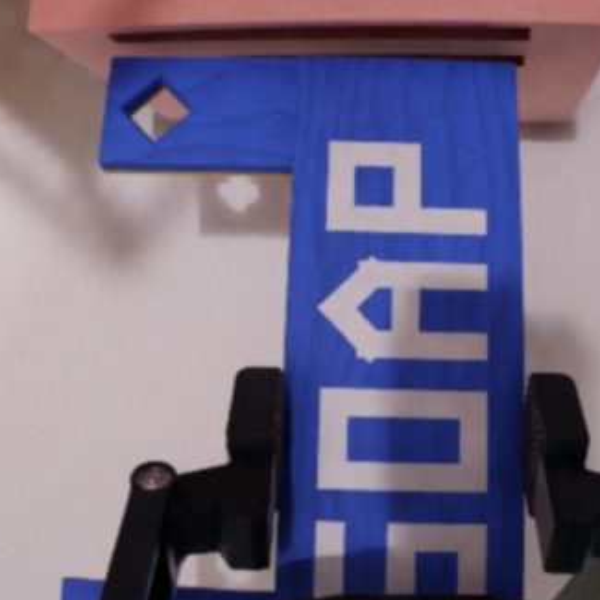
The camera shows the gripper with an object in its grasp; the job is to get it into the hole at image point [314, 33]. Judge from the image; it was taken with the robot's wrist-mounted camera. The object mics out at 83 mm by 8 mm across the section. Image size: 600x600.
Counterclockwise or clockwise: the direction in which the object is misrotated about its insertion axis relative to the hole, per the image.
clockwise
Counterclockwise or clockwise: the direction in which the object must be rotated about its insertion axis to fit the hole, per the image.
counterclockwise
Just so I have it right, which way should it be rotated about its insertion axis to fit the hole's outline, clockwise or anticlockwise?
Anticlockwise
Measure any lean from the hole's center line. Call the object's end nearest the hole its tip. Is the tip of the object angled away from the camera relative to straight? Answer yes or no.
yes
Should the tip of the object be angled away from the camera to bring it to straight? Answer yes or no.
no
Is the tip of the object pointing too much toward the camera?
No
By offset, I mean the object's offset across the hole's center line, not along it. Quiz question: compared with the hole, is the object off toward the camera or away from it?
Away from it
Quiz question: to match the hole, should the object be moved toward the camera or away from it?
Toward it
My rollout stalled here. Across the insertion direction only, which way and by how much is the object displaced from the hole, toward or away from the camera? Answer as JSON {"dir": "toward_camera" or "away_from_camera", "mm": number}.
{"dir": "away_from_camera", "mm": 10}
